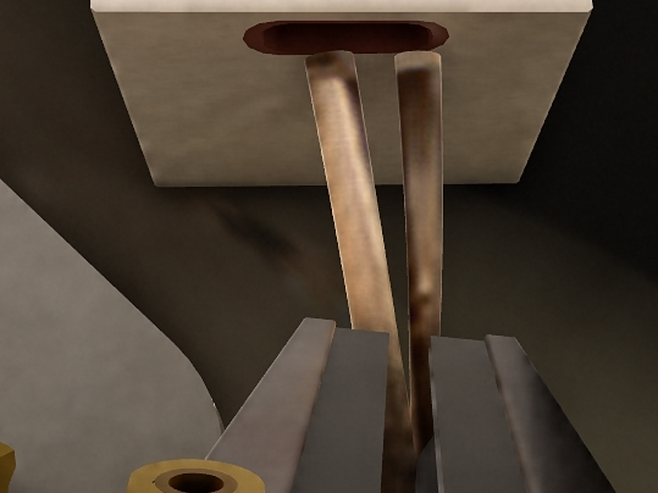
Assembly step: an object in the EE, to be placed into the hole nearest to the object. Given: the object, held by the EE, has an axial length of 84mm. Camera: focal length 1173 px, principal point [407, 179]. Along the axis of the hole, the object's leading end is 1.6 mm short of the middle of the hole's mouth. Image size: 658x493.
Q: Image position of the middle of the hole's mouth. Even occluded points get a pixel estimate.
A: [346, 38]
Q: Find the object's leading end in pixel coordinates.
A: [372, 53]
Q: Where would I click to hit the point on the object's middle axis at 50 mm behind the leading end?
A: [404, 354]
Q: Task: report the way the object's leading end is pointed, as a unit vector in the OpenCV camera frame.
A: [-0.10, -0.91, 0.40]
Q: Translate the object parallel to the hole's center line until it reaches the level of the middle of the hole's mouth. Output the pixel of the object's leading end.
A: [371, 44]
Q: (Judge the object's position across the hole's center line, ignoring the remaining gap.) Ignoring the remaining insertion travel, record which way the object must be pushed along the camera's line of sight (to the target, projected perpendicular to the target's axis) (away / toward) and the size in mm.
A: Toward, 2.3 mm
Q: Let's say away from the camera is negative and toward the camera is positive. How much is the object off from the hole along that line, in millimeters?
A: -2.3 mm
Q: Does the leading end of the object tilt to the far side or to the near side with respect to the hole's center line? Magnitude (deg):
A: Far side, 2.0 degrees
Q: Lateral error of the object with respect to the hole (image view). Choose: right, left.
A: Right
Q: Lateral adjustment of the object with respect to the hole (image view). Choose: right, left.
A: Left
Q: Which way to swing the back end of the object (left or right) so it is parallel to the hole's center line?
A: Left
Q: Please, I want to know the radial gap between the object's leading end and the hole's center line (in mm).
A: 4.7 mm
